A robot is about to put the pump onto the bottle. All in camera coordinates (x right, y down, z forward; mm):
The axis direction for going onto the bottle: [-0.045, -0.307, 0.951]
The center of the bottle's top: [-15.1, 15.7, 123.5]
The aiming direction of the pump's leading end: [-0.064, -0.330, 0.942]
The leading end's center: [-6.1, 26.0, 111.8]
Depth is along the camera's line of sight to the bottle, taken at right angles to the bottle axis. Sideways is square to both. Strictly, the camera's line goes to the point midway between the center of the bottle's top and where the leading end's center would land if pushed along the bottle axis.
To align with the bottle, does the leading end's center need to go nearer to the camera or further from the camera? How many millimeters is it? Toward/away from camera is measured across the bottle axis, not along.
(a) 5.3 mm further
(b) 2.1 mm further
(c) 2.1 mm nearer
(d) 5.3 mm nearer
d

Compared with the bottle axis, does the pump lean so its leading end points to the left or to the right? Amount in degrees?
Left, 1°

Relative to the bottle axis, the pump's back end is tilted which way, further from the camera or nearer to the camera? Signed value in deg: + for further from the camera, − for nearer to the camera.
+1

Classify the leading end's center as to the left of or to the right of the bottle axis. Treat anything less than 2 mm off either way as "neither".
Right
